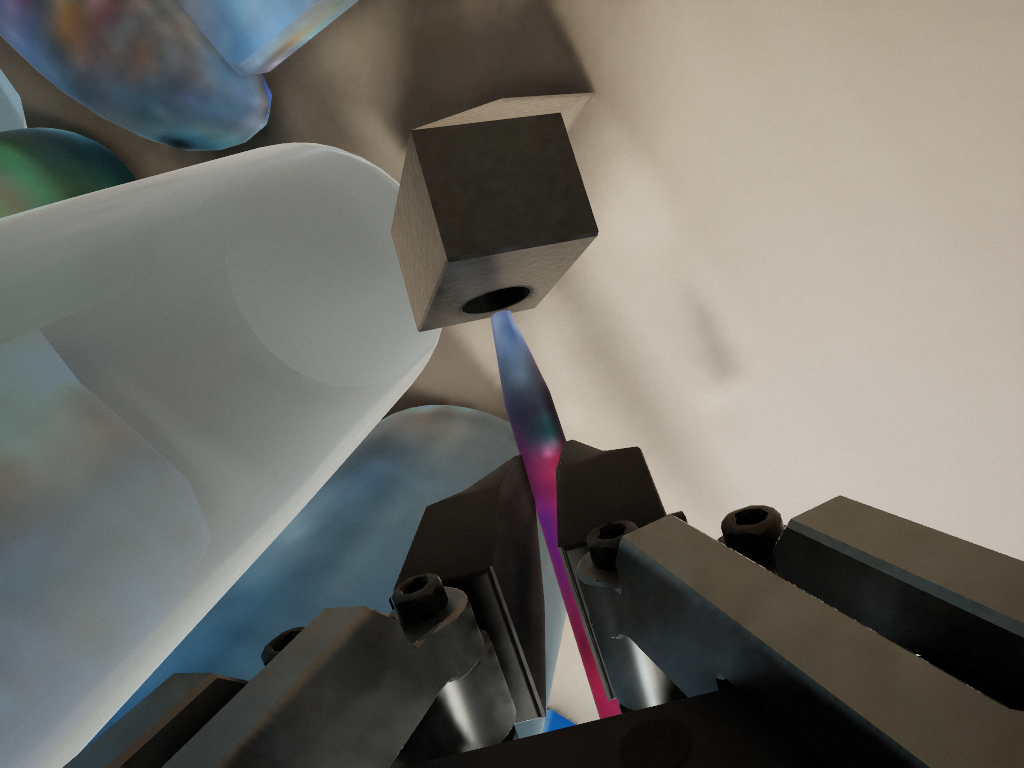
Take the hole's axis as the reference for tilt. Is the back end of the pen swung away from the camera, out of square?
No

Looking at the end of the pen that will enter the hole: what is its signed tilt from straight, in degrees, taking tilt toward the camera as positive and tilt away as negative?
-3°

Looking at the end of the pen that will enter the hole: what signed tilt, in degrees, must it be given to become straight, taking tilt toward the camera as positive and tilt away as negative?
3°
